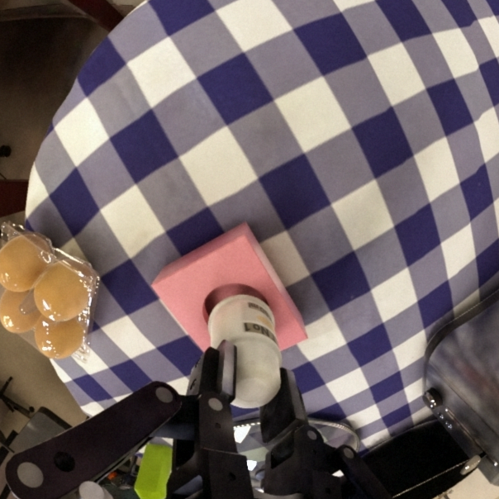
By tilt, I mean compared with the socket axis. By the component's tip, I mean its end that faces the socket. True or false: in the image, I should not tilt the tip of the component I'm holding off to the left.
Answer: True
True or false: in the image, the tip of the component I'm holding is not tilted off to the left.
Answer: False
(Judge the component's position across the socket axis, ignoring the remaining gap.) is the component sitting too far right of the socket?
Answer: yes
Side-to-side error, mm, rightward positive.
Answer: 4.4 mm
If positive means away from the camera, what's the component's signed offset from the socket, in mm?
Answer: +5.6 mm
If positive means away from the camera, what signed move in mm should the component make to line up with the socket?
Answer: -5.6 mm
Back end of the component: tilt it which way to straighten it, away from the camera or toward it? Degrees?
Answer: Away from the camera, 11°
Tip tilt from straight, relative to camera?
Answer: 11° away from the camera.
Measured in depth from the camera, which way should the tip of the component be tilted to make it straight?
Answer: Toward the camera
